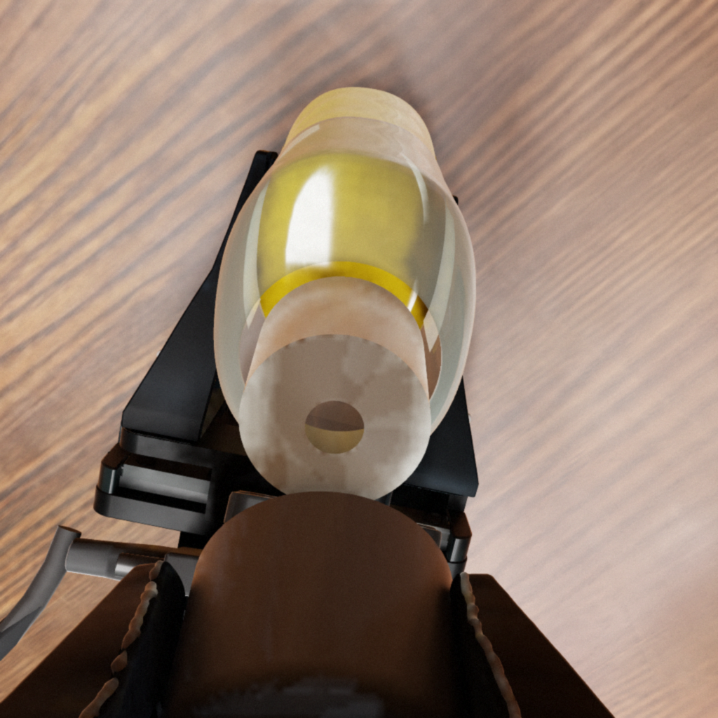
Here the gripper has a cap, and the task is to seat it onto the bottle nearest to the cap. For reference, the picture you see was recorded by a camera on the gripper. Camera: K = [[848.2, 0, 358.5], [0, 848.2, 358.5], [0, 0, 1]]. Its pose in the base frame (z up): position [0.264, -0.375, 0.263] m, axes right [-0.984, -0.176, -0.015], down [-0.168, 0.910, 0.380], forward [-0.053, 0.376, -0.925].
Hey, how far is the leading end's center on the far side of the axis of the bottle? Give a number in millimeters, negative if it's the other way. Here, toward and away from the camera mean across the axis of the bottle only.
15.1
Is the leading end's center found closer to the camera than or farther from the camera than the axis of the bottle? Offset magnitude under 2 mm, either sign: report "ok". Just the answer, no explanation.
Farther
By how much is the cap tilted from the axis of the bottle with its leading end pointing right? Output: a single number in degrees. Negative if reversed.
-0.9
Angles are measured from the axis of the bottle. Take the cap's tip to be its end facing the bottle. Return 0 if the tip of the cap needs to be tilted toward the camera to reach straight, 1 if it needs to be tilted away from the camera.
1
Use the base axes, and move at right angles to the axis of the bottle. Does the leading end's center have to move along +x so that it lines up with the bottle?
Yes
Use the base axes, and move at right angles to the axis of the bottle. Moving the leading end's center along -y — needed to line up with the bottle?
Yes
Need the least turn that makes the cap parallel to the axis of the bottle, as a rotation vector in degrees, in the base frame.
[5, 1, 0]
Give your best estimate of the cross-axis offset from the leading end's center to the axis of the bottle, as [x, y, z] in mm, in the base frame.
[1.8, -15.0, 0.0]
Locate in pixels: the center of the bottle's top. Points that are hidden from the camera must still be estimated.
(334, 427)
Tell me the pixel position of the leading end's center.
(323, 597)
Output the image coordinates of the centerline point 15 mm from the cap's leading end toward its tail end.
(317, 696)
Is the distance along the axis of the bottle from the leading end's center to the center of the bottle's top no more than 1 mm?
No
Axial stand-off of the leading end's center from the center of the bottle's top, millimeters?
16.6 mm
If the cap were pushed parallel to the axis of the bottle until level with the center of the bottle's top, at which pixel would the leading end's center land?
(329, 522)
